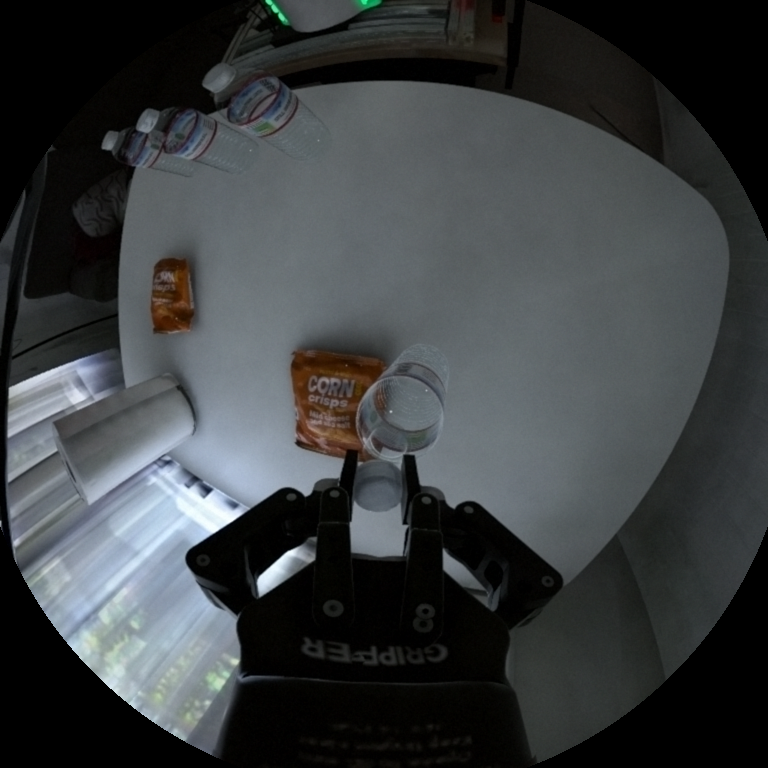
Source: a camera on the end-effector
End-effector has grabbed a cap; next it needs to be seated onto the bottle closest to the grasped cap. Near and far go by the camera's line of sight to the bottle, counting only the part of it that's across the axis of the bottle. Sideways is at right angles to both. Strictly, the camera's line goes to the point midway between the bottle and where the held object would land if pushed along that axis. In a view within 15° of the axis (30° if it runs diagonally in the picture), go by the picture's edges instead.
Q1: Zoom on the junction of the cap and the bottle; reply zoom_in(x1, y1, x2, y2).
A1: zoom_in(330, 420, 440, 530)
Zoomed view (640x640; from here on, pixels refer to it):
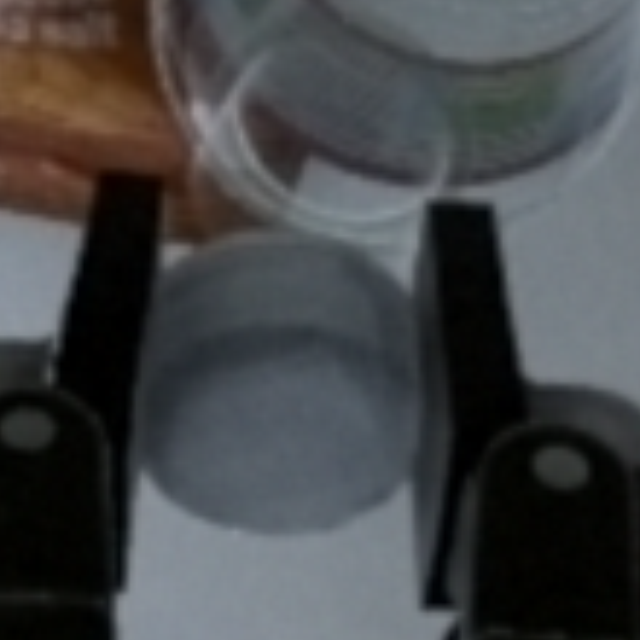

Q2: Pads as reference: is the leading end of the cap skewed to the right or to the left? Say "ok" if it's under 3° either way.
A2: ok

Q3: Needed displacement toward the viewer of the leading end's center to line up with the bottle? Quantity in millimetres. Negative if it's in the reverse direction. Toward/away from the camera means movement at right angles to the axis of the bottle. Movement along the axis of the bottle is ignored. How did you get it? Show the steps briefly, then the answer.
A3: Leading end at (277, 344), bottle at (337, 138)
Gap along the axis ≈ 23.4 mm
Pushed straight on, it lands at (334, 220)
Its miss has a component of 76.2 px away from the viewer
Scale that way ≈ 7.46 px/mm
Offset = 76.2 / 7.46 = 10.2 mm
=> 10.2

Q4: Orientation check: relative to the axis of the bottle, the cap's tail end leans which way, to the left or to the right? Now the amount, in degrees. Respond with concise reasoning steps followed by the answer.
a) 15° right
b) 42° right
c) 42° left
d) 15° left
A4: Leading end at (277, 344)
10 mm back along its center line: (278, 409)
If it were straight, that would be at (249, 406)
The difference has a component of 27.1 px to the right
At about 10.59 px/mm, that's 27.1 / 10.59 = 2.6 mm
Its tail end leans asin(2.6 / 10) = 15° that way, so its leading end points to the left
=> a
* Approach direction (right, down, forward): [0.25, -0.31, 0.92]
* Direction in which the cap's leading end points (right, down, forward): [-0.02, -0.33, 0.94]
